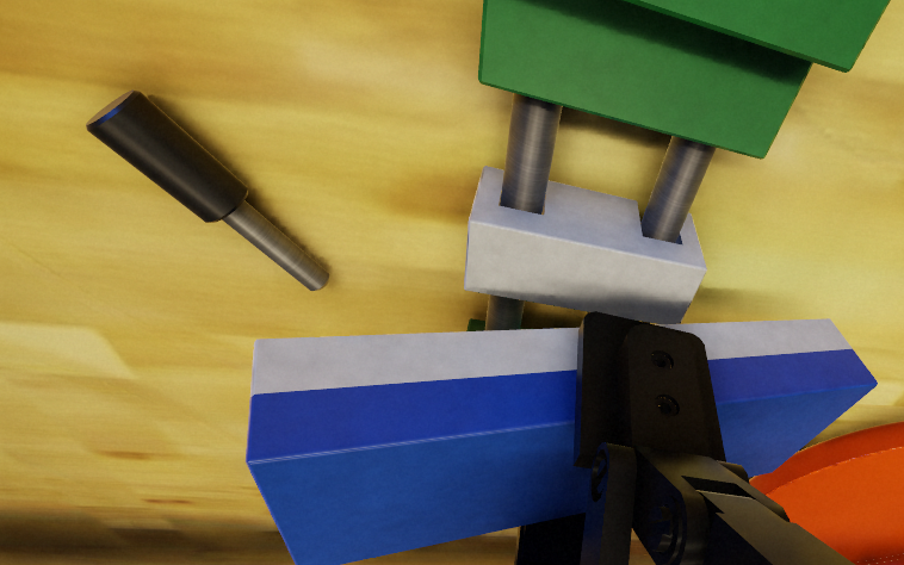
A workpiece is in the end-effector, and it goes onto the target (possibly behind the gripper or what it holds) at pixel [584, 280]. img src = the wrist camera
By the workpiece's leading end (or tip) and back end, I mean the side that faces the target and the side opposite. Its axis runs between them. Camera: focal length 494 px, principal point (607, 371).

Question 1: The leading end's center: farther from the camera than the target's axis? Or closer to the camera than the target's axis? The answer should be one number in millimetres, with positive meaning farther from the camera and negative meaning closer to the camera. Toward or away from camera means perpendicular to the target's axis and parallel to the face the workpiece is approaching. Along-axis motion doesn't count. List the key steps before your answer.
Leading end at (587, 389), target at (584, 280)
Gap along the axis ≈ 35.3 mm
Pushed straight on, it lands at (586, 313)
Its miss has a component of 32.7 px farther from the camera
Scale that way ≈ 2.25 px/mm
Offset = 32.7 / 2.25 = 14.5 mm
So: 14.5
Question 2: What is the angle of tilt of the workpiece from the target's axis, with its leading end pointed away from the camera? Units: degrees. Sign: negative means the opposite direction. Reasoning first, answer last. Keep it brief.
Leading end at (587, 389)
10 mm back along its center line: (597, 416)
If it were straight, that would be at (587, 415)
The difference has a component of 2.6 px farther from the camera
At about 2.01 px/mm, that's 2.6 / 2.01 = 1.3 mm
Its back end leans asin(1.3 / 10) = 7° that way, so its leading end points closer to the camera
So: -7
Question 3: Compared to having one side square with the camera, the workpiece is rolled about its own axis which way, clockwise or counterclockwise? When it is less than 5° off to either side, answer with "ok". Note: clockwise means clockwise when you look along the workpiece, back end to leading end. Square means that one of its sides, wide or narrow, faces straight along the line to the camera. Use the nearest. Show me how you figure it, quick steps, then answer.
Across its leading end, its midline runs from (280, 418) to (780, 370)
Square to the camera, that would run from (337, 480) to (824, 302)
So it's rolled about 27° clockwise
So: clockwise
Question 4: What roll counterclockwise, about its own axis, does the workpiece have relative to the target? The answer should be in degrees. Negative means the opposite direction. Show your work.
Across its leading end, its midline runs from (280, 418) to (780, 370)
Matched to the target, that would run from (285, 429) to (787, 362)
So it's rolled about 4° clockwise
So: -4
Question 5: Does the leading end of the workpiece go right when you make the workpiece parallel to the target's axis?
yes
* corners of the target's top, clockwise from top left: (465, 221), (708, 266), (679, 327), (463, 294)
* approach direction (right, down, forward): [-0.04, -0.75, 0.66]
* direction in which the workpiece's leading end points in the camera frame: [-0.32, -0.79, 0.52]
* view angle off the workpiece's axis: 60°
